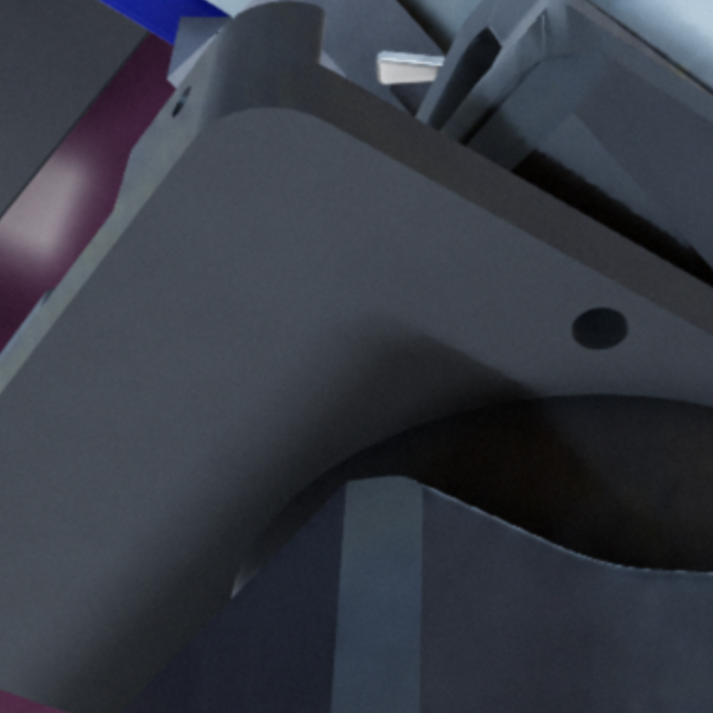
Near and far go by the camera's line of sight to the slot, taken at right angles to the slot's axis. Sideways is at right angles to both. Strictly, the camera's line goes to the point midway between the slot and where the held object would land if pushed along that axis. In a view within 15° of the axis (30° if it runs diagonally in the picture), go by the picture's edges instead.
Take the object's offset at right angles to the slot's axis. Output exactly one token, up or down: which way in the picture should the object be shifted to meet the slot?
down
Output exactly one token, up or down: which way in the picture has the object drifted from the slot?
up
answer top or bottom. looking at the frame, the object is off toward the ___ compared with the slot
top
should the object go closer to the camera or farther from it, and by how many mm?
farther from the camera, 4.9 mm
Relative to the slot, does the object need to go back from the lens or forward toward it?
Back from the lens, 4.9 mm.
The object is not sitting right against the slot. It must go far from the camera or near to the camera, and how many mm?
Far from the camera, by 4.9 mm.
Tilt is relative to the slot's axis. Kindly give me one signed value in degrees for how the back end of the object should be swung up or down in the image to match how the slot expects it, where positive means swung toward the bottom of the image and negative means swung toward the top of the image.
+7°
